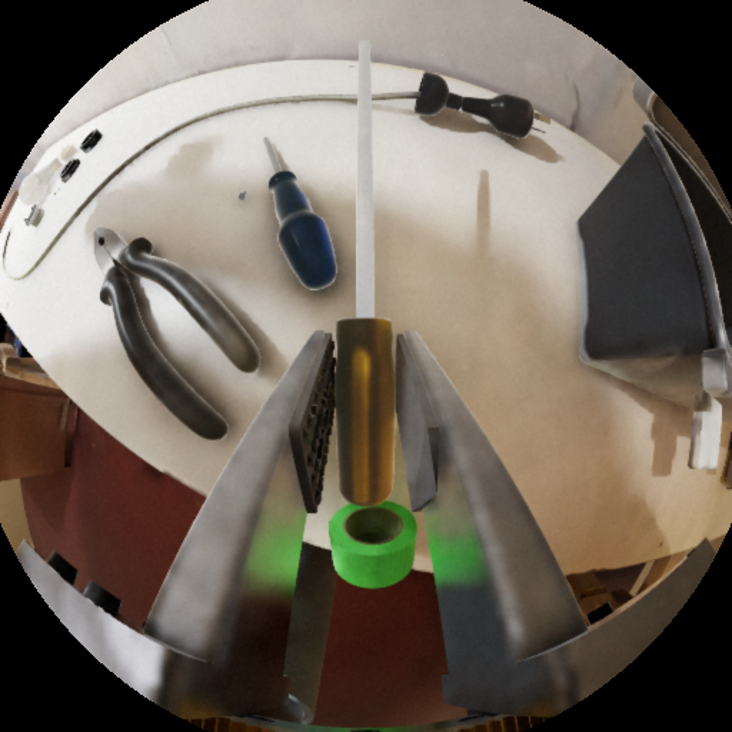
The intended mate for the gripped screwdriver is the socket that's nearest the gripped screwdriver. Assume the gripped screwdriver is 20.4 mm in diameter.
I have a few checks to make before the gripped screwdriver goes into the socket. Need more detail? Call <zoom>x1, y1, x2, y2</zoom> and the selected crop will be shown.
<zoom>190, 340, 510, 660</zoom>
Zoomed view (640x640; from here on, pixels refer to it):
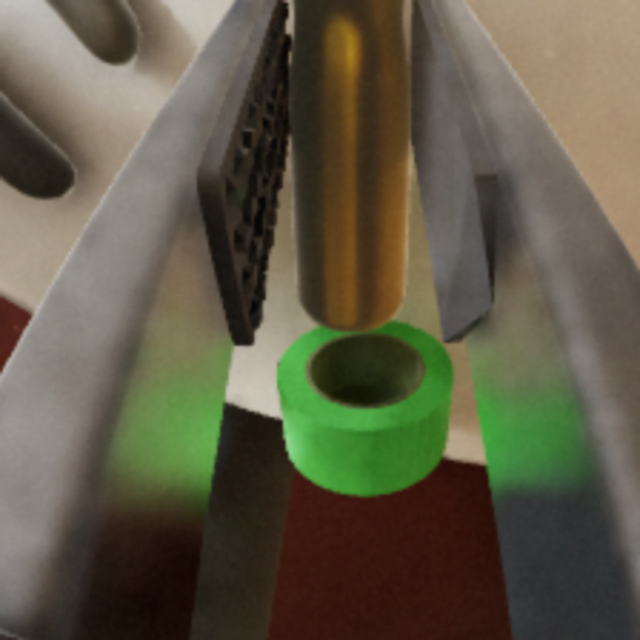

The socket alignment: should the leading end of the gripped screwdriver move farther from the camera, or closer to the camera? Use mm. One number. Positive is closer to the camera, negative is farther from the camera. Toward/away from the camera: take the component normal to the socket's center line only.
5

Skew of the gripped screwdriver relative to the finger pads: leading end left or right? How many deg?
0 degrees

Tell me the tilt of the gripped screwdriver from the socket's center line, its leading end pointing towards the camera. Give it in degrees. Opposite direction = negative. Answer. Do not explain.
2

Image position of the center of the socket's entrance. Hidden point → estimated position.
(364, 368)

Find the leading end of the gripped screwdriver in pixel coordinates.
(350, 311)

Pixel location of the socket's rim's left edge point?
(309, 369)

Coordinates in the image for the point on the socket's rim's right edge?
(420, 365)

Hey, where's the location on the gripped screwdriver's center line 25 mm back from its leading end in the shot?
(349, 193)

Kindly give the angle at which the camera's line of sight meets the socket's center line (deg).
48

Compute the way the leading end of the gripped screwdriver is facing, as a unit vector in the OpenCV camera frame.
[0.01, 0.99, 0.13]

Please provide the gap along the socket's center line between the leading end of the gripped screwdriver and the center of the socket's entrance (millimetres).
10

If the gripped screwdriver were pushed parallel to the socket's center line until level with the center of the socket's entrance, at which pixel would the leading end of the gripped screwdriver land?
(352, 351)

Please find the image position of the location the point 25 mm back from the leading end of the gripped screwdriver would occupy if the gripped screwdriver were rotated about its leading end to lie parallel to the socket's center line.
(346, 194)
